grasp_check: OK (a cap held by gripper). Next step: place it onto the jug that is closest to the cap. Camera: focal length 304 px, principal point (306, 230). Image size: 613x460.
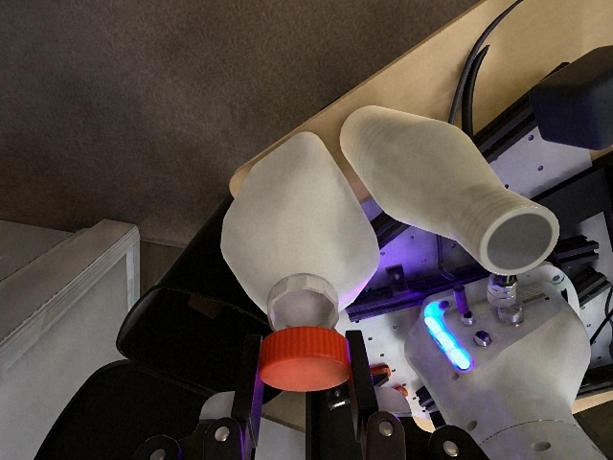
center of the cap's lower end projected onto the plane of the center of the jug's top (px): (304, 327)
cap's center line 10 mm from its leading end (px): (305, 369)
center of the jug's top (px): (303, 316)
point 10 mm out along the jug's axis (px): (303, 332)
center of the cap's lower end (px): (304, 346)
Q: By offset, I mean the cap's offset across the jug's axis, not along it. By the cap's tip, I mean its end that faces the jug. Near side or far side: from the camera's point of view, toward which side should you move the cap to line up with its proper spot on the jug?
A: Near side
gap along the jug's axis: 0.0115 m
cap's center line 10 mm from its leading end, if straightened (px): (305, 364)
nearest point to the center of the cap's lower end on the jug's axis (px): (303, 334)
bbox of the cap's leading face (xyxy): [260, 324, 349, 364]
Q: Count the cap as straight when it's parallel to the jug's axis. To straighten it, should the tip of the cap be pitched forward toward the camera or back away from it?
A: The tip should be pitched back away from the camera.
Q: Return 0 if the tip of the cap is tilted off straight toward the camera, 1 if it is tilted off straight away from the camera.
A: 0
